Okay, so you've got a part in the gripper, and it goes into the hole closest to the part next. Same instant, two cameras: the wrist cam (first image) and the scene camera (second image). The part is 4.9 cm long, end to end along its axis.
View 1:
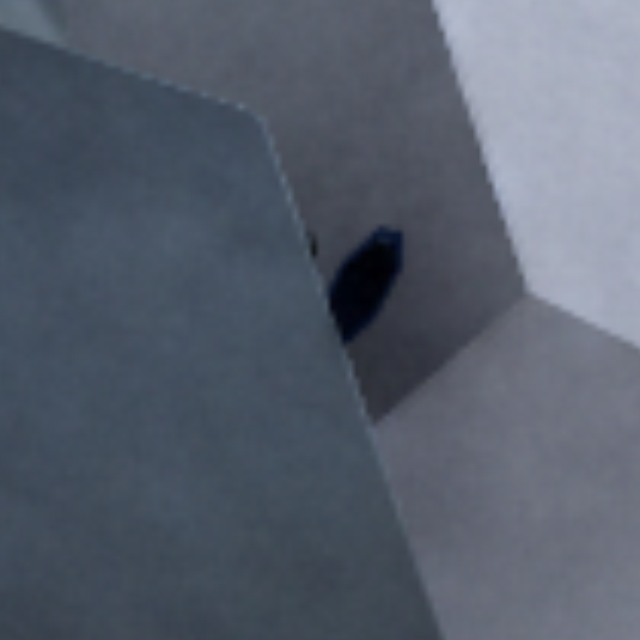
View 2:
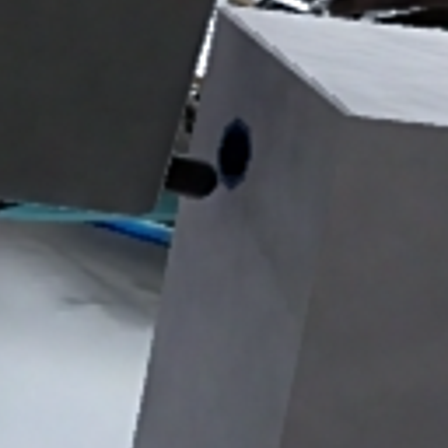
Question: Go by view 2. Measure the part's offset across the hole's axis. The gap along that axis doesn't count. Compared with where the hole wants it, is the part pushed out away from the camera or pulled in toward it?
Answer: Pulled in

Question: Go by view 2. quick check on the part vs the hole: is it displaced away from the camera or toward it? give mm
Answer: toward the camera, 1.0 mm

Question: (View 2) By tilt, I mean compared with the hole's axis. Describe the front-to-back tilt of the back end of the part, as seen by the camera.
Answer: Leaning toward the camera

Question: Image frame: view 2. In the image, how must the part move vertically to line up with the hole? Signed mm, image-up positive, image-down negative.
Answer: +2.4 mm

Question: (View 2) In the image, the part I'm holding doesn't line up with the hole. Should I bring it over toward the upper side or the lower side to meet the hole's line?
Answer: upper

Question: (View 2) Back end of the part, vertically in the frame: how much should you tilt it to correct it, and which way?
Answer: 8°, down

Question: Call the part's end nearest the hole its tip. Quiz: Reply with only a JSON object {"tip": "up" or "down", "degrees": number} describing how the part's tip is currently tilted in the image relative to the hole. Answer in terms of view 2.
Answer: {"tip": "down", "degrees": 8}
